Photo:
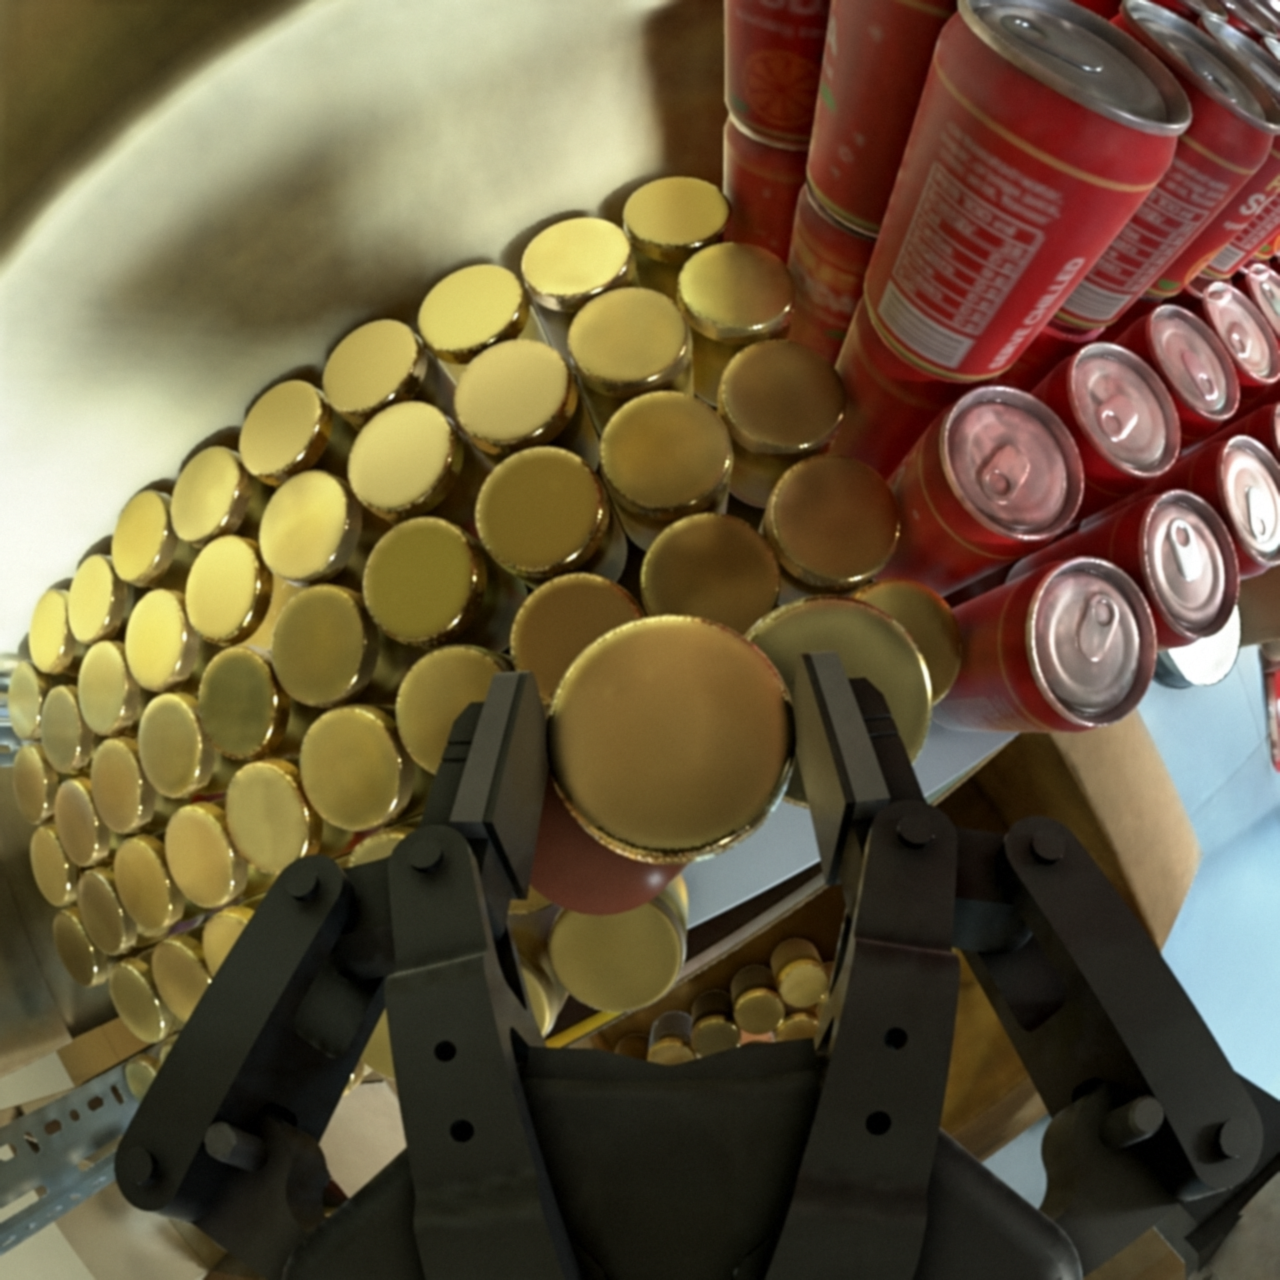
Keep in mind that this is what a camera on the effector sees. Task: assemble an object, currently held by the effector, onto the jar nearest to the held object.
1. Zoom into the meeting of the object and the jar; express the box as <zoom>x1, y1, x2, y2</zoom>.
<zoom>290, 350, 950, 1010</zoom>
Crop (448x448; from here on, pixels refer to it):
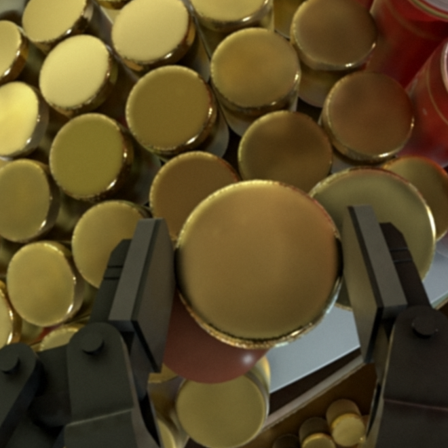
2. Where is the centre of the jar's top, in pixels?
(206, 324)
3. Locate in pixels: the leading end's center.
(259, 265)
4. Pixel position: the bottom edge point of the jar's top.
(207, 384)
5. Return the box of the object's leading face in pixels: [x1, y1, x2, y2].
[177, 190, 341, 348]
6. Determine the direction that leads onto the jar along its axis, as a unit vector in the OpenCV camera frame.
[0.09, 0.11, 0.99]
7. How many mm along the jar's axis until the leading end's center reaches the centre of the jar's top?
Can't tell exactly from nearly end-on: probably 1 to 17 mm. A look from the side would help.
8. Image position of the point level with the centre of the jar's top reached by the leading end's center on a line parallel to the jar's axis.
(260, 264)
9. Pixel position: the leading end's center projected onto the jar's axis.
(201, 330)
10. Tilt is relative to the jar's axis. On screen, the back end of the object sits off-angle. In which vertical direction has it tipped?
Up
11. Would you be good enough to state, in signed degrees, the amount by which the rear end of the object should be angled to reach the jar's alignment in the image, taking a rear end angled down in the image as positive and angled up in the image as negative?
+17°
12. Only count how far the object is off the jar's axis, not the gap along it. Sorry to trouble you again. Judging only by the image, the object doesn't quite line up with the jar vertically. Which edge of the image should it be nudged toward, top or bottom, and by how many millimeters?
Bottom, 20.9 mm
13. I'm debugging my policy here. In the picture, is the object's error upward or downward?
Upward
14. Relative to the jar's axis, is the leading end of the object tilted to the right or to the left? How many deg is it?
0°
